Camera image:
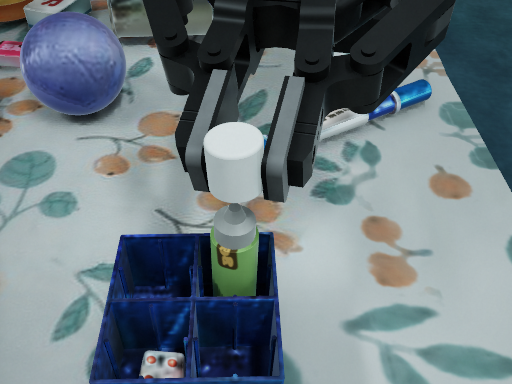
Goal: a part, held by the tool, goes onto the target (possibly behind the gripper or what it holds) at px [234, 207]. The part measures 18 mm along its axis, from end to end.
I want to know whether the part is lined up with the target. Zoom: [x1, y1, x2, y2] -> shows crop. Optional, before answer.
[160, 120, 300, 260]
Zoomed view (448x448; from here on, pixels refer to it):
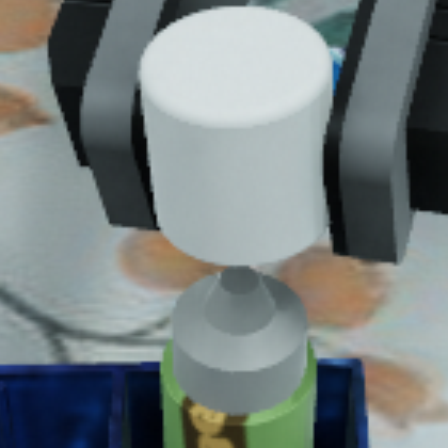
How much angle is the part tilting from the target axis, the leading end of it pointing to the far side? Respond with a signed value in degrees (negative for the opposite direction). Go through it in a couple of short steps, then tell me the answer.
Leading end at [245, 206]
10 mm back along its center line: [240, 127]
If it were straight, that would be at [246, 130]
The difference has a component of 2.7 px to the far side
At about 6.94 px/mm, that's 2.7 / 6.94 = 0.4 mm
Its tail end leans asin(0.4 / 10) = 2° that way, so its leading end points to the near side
Answer: -2
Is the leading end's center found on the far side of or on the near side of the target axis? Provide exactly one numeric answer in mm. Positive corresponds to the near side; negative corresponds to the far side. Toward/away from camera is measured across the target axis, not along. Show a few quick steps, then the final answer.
Leading end at [245, 206], target at [239, 279]
Gap along the axis ≈ 16.0 mm
Pushed straight on, it lands at [244, 315]
Its miss has a component of 35.9 px to the near side
Scale that way ≈ 6.83 px/mm
Offset = 35.9 / 6.83 = 5.3 mm
Answer: 5.3
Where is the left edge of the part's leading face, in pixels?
[156, 209]
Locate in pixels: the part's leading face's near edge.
[245, 268]
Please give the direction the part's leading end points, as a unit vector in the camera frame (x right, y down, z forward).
[0.03, 0.74, 0.67]
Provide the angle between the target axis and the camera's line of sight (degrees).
44°
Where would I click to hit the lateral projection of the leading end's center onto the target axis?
[240, 170]
